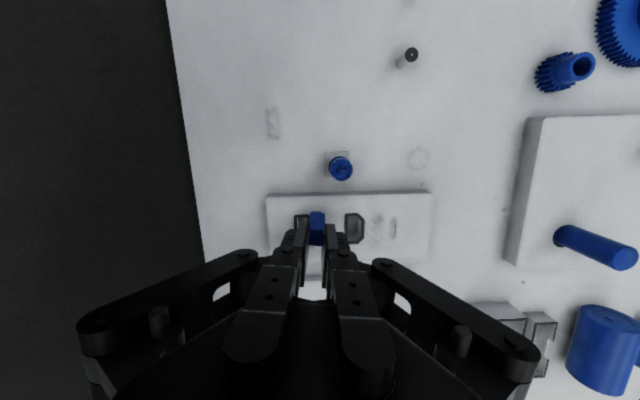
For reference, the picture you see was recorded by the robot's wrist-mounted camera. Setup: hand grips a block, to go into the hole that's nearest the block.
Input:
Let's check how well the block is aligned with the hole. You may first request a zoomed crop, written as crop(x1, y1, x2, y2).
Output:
crop(270, 160, 370, 260)
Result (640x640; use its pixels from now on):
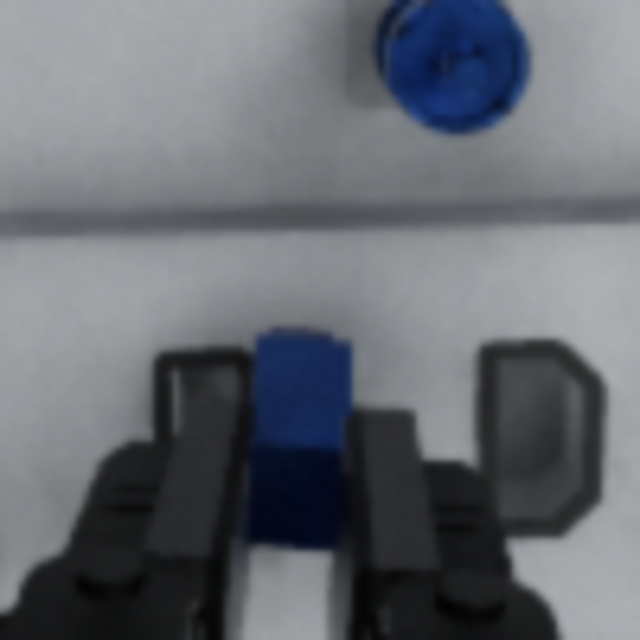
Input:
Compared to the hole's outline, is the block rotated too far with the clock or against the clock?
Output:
with
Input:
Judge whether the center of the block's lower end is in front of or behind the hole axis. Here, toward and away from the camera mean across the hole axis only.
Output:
In front
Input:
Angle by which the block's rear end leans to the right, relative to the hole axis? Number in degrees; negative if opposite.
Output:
-0.4
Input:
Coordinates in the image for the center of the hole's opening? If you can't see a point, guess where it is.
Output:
[208, 451]
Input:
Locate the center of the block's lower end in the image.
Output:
[295, 409]
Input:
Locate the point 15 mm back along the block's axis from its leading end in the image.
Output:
[295, 454]
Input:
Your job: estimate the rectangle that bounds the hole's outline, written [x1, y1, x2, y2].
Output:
[170, 366, 246, 534]
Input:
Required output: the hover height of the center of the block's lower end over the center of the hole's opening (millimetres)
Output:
6.2 mm
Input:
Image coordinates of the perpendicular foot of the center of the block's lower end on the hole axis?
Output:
[206, 472]
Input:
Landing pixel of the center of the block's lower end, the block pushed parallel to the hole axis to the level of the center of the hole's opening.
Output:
[294, 390]
